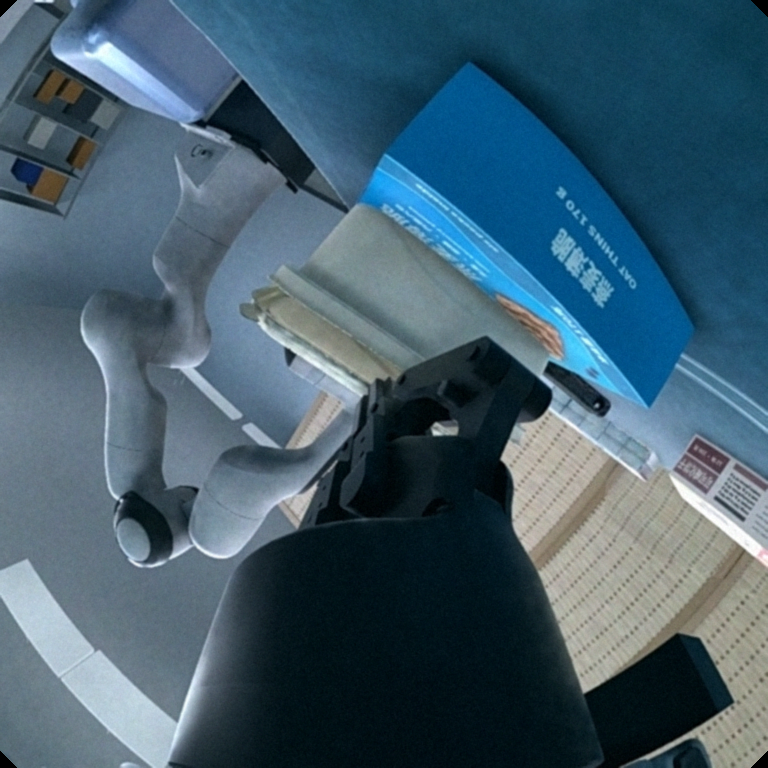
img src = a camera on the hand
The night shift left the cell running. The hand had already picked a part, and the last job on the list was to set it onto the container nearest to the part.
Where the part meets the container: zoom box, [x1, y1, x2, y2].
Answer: [150, 130, 590, 570]
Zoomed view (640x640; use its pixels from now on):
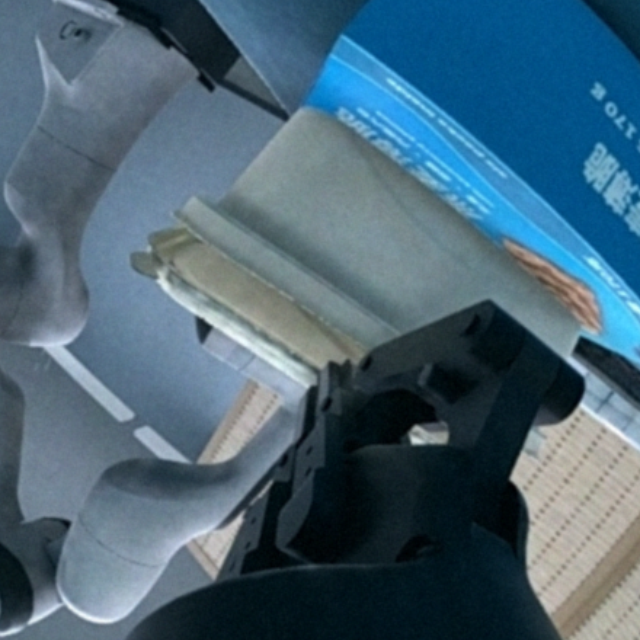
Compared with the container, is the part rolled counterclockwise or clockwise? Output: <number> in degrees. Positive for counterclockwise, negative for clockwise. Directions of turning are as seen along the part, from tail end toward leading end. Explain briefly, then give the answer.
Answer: Across its leading end, its midline runs from (176, 223) to (487, 433)
Matched to the container, that would run from (171, 225) to (481, 424)
So it's rolled about 6° counterclockwise
Answer: 6
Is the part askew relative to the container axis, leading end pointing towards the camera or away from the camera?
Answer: Towards
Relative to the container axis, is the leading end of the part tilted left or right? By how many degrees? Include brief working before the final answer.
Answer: Leading end at (342, 333)
10 mm back along its center line: (330, 350)
If it were straight, that would be at (330, 350)
The difference has a component of 0.4 px left
At about 2.12 px/mm, that's 0.4 / 2.12 = 0.2 mm
Its tail end leans asin(0.2 / 10) = 1° that way, so its leading end points right
Answer: Right, 1 degree
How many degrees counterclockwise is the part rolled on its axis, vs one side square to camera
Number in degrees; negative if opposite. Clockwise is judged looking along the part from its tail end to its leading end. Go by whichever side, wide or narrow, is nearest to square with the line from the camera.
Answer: -11
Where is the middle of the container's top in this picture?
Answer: (358, 325)
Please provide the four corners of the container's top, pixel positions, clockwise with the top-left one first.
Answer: (157, 213), (196, 206), (453, 381), (562, 483)
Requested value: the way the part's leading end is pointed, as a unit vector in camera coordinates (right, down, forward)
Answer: [0.58, -0.77, -0.26]
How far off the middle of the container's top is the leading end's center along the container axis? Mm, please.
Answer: 8.6 mm
